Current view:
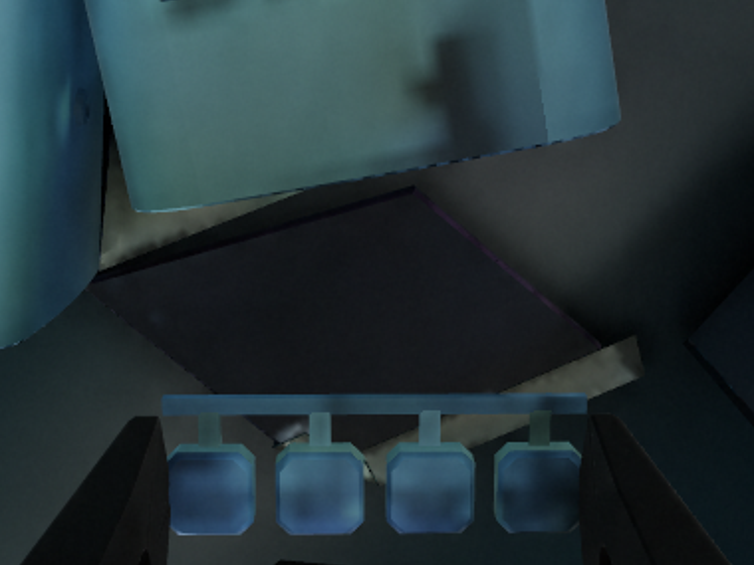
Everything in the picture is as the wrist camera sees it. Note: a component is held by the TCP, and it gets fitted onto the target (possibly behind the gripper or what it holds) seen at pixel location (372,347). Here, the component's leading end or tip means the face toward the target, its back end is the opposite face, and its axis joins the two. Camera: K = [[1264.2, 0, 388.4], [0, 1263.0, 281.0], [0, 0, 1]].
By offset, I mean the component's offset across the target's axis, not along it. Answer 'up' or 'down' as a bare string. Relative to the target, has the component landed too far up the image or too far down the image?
up
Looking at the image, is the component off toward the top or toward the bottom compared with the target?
It's off toward the top of the image.
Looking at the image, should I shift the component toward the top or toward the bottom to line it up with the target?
Shift it toward the bottom of the image.
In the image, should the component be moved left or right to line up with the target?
Left
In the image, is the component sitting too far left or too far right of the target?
Right
